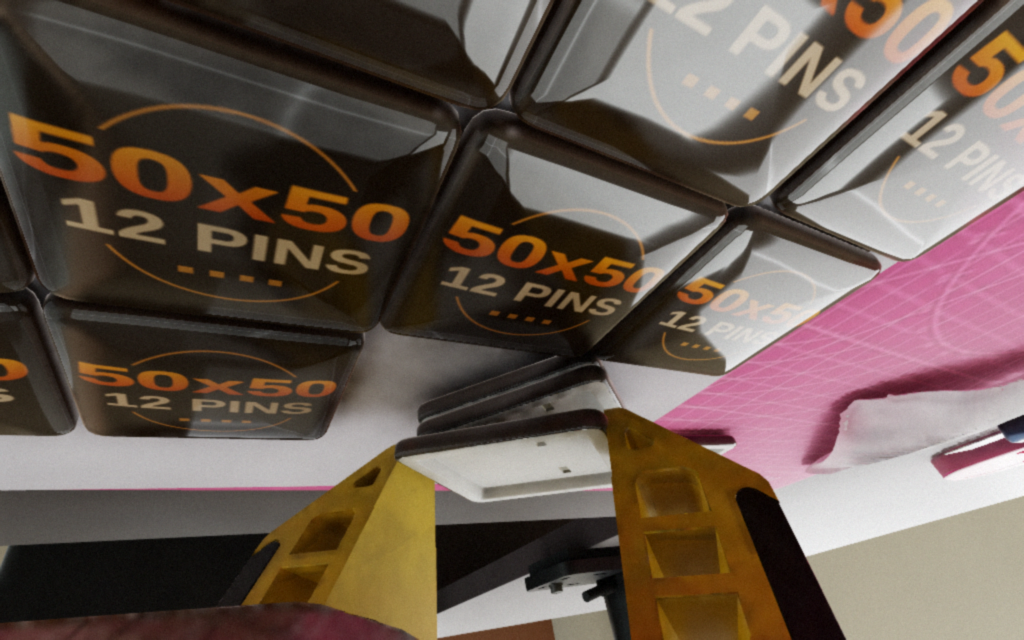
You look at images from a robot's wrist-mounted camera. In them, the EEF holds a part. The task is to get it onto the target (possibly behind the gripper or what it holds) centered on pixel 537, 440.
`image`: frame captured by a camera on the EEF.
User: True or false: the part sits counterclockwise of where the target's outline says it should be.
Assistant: False.
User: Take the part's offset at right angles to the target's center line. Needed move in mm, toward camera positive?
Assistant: -5.8 mm
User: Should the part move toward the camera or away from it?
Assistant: away
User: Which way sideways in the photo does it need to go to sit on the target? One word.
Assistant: right
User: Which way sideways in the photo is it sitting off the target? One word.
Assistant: left
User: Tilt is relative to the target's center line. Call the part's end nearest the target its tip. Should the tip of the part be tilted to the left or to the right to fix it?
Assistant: The tip should be tilted to the left.
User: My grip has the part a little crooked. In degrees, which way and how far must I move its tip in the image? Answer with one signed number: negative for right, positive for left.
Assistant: 8.1°
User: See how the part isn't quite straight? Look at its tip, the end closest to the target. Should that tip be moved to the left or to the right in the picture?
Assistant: Left
